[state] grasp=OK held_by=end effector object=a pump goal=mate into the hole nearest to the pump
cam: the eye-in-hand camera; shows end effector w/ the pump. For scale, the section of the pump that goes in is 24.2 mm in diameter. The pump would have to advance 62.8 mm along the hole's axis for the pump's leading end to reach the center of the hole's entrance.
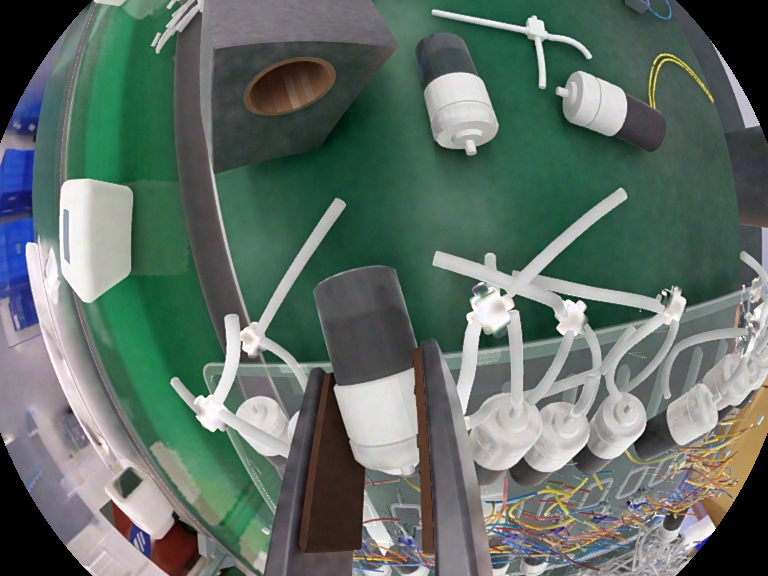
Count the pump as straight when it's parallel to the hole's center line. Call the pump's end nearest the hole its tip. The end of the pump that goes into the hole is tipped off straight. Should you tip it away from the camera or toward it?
toward
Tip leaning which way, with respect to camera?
Away from the camera.
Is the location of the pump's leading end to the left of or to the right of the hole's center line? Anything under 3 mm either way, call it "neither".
neither
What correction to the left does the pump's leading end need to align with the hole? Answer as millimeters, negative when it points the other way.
-1
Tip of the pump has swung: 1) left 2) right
2
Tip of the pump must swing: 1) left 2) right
1
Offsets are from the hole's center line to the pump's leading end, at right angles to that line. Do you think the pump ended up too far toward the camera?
No
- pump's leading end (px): (352, 274)
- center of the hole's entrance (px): (290, 88)
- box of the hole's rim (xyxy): [248, 61, 330, 112]
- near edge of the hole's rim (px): (282, 64)
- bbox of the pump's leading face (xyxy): [315, 260, 389, 286]
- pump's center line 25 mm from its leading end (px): (375, 359)
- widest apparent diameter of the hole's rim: 85 px
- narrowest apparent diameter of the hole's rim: 45 px
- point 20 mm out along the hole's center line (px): (307, 138)
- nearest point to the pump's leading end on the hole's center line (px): (355, 274)
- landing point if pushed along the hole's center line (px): (288, 93)
